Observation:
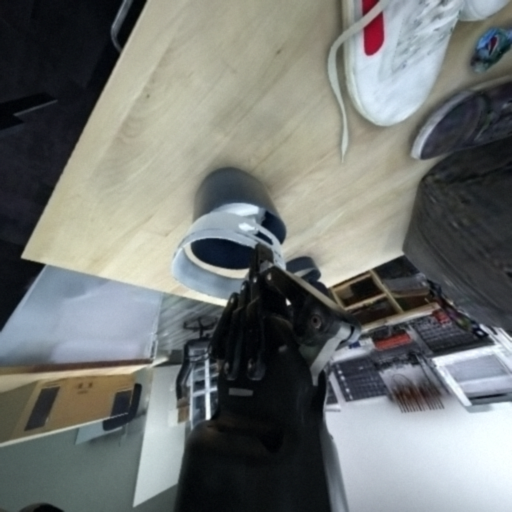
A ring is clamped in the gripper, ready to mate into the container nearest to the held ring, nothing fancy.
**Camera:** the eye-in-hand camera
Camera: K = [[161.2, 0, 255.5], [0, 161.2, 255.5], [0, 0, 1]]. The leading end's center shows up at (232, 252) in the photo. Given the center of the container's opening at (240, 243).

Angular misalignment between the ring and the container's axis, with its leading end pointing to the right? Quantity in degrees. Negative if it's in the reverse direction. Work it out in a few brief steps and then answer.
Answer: Leading end at (232, 252)
30 mm back along its center line: (229, 270)
If it were straight, that would be at (235, 270)
The difference has a component of 5.4 px to the left
At about 0.78 px/mm, that's 5.4 / 0.78 = 6.9 mm
Its rear end leans asin(6.9 / 30) = 13° that way, so its leading end points to the right
So: 13
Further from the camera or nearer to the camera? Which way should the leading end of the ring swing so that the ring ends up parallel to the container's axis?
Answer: Nearer
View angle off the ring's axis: 50°
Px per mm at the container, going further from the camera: 0.4
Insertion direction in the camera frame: [-0.20, -0.78, 0.60]
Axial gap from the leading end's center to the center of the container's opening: 18.7 mm
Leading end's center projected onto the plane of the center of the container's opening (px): (231, 242)
